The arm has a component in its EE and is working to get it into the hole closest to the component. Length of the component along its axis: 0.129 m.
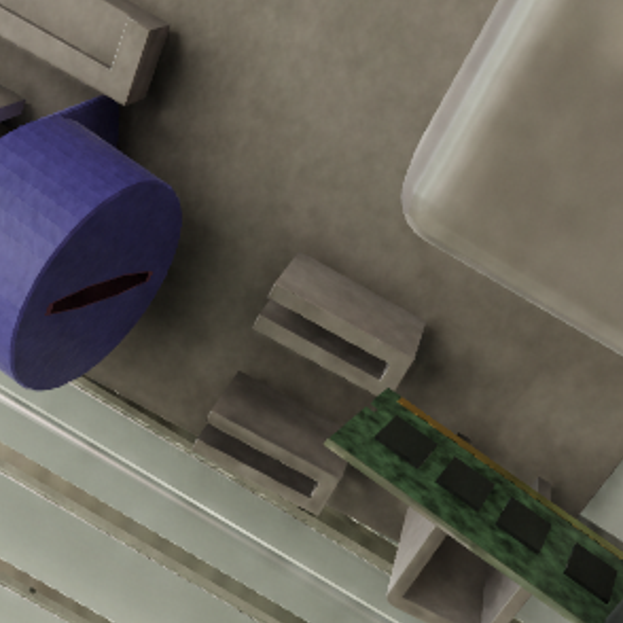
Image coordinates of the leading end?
x=358, y=413
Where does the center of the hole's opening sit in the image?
x=103, y=290
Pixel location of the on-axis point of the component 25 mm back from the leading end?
x=467, y=490
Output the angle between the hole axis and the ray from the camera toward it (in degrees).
66
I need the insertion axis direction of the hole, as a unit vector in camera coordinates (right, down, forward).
[-0.81, -0.57, 0.12]
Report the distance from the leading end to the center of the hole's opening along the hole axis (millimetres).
62
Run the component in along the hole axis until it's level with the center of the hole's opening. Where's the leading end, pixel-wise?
x=102, y=232
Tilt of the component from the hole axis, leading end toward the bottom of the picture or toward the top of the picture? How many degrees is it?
0 degrees
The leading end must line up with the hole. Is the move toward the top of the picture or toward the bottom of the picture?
down
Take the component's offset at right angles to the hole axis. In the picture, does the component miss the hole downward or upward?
It misses upward in the picture.
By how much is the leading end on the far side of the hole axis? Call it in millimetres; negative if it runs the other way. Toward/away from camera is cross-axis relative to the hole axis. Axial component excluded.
-16
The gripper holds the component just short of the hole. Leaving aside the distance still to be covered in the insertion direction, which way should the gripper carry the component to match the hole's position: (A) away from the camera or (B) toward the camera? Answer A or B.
A
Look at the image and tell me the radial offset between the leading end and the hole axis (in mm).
18
